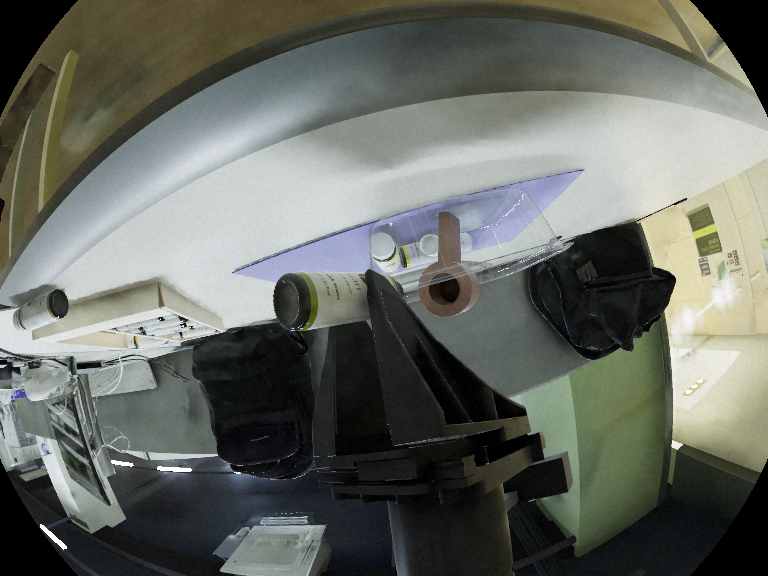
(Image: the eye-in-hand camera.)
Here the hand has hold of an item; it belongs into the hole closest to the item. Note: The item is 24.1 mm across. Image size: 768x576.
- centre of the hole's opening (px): [443, 289]
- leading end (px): [392, 294]
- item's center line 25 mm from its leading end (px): [362, 296]
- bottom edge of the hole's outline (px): [445, 305]
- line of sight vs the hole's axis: 18°
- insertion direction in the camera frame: [0.50, -0.02, 0.87]
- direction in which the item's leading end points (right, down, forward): [0.61, -0.03, 0.79]
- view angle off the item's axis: 36°
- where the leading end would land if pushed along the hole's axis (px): [438, 290]
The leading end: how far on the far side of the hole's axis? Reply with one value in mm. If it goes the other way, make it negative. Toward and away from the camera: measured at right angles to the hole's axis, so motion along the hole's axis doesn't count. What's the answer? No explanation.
+4.5
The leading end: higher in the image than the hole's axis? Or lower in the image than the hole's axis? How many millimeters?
0.4 mm lower
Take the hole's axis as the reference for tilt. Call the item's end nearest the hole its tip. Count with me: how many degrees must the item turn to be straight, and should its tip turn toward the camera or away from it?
7 degrees, away from the camera.
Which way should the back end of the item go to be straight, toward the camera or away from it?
Toward the camera, by 7°.
